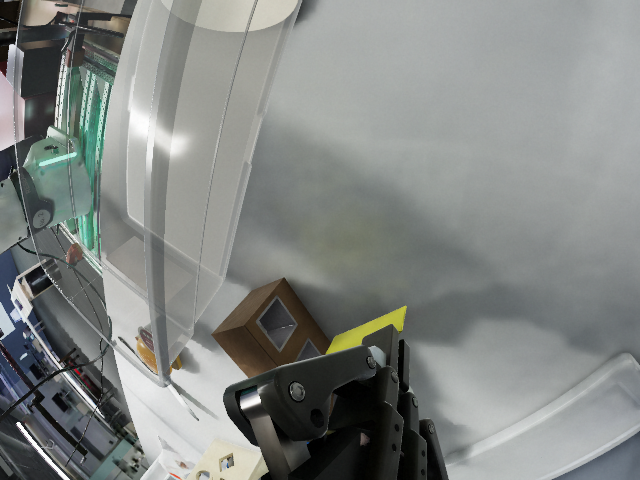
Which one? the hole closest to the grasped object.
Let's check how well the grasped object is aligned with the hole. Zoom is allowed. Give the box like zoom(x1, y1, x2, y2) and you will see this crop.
zoom(290, 240, 530, 480)
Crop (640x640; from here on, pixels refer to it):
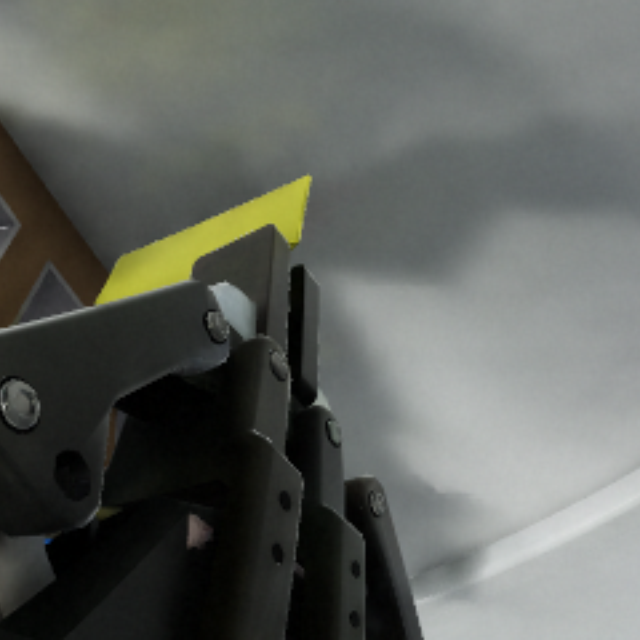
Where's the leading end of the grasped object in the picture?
[128, 321]
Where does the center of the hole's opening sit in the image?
[55, 331]
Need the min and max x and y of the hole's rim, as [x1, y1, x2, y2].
[10, 267, 94, 396]
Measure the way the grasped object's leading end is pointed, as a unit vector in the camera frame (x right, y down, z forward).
[-0.75, 0.47, 0.46]
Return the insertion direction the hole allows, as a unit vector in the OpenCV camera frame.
[-0.78, 0.37, 0.50]
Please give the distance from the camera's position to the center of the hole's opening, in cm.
24.2 cm
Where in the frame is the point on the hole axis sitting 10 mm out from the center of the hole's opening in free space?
[81, 327]
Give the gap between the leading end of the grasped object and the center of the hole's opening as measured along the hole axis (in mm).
33.4
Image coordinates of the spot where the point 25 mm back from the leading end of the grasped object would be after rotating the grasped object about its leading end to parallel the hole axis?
[210, 305]
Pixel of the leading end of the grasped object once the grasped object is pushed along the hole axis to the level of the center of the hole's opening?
[34, 336]
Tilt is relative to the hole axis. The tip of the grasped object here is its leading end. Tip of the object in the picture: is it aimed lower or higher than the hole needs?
lower
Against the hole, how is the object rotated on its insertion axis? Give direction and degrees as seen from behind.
Clockwise 6°
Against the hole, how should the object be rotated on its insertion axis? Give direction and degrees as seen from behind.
Anticlockwise 6°
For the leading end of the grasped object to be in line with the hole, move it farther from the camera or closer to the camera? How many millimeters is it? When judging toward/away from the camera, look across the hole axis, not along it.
9.6 mm farther
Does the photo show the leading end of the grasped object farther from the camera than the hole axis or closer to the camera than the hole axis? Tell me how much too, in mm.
9.6 mm closer
